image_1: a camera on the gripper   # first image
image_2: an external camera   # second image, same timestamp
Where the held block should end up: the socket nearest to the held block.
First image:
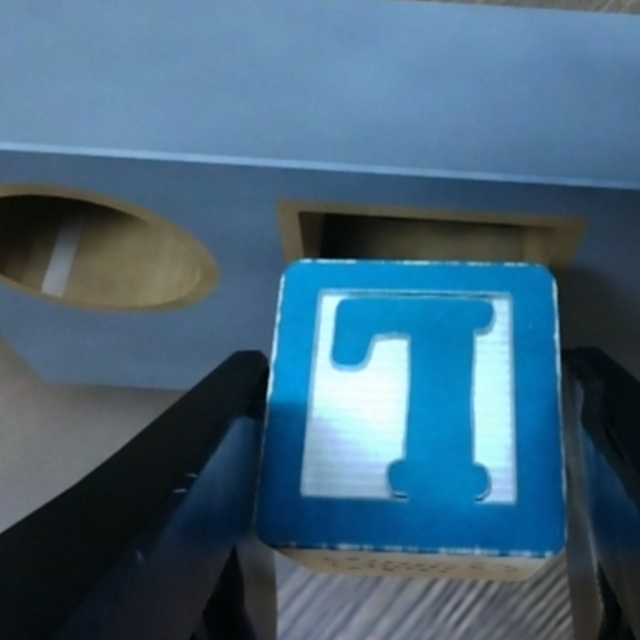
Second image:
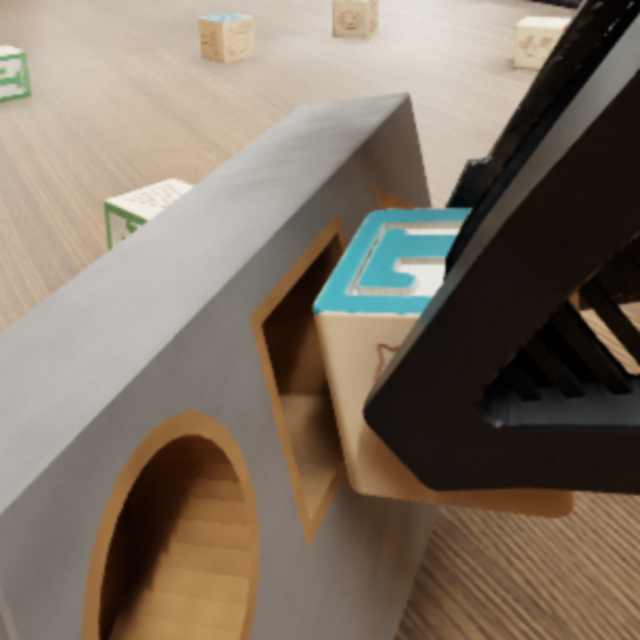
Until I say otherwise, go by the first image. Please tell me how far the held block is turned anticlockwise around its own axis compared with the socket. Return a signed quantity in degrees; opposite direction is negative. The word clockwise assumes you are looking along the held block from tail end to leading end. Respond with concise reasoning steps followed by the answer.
Across its leading end, its midline runs from [305, 306] to [539, 311]
Matched to the socket, that would run from [304, 302] to [537, 314]
So it's rolled about 5° anticlockwise
Final answer: 5
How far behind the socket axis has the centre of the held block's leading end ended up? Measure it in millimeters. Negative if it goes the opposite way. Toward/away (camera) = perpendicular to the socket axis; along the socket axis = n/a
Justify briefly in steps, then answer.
The first image: leading end at [421, 308], socket at [423, 278]
The second image: leading end at [358, 343], socket at [324, 366]
Let g be the gap along the axis, d the offset away from the first image's camera, and s the offset to the right in the first image
s ≈ -0.1 mm
In the first image it looks 3.9 mm out along the axis: 0.89 g + 0.45 d = 3.9
In the second image it looks -3.4 mm across the axis (down is positive): 0.84 d - 0.54 s = -3.4
Solving: g = 6.5 mm, d = -4.1 mm
Final answer: -4.1
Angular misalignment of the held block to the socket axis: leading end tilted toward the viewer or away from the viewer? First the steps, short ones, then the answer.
Leading end at [421, 308]
30 mm back along its center line: [413, 563]
If it were straight, that would be at [410, 561]
The difference has a component of 2.5 px away from the viewer
At about 1.43 px/mm, that's 2.5 / 1.43 = 1.7 mm
Its tail end leans asin(1.7 / 30) = 3° that way, so its leading end points toward the viewer
Final answer: Toward
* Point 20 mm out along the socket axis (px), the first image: [417, 423]
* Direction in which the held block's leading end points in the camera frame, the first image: [0.04, -0.88, 0.47]
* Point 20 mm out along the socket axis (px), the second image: [452, 368]
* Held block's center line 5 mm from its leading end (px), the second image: [390, 344]
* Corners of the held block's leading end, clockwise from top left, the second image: [368, 209], [397, 368], [346, 492], [307, 310]
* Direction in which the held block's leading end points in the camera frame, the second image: [-0.89, 0.05, 0.44]
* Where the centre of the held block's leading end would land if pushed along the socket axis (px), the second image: [318, 343]
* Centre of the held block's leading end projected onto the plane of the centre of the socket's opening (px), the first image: [423, 264]
